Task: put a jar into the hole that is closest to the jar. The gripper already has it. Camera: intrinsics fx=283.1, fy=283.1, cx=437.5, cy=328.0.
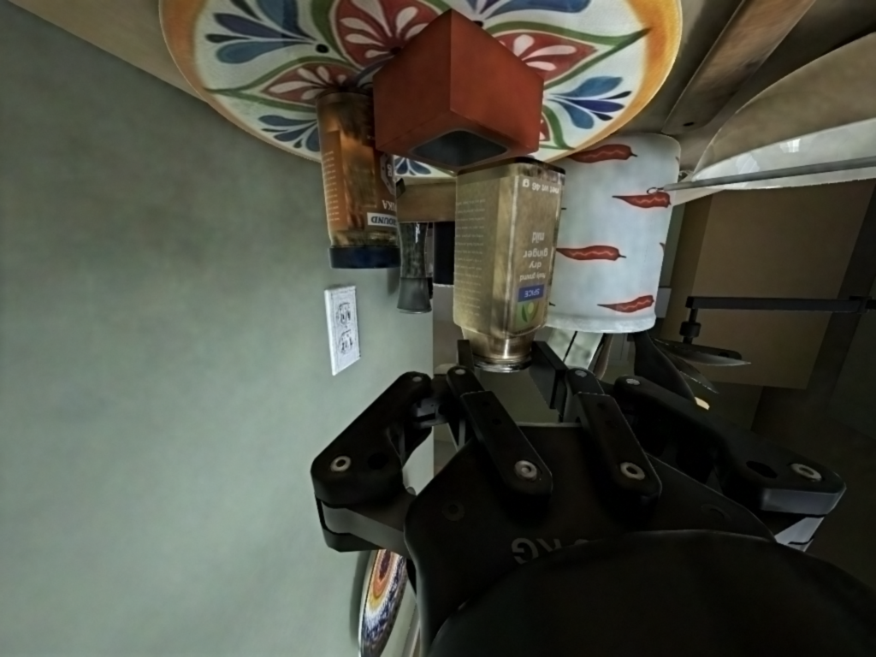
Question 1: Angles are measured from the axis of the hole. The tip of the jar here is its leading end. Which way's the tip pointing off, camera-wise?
Toward the camera.
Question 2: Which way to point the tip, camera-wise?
Away from the camera.
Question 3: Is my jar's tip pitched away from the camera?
No.
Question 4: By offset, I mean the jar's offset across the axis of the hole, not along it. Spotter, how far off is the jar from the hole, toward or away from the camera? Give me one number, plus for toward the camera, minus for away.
+28.6 mm
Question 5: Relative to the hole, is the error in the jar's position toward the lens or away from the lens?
Toward the lens
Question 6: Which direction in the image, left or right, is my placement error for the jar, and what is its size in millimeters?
Right, 28.9 mm
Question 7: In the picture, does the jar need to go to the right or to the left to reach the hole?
It needs to go to the left.
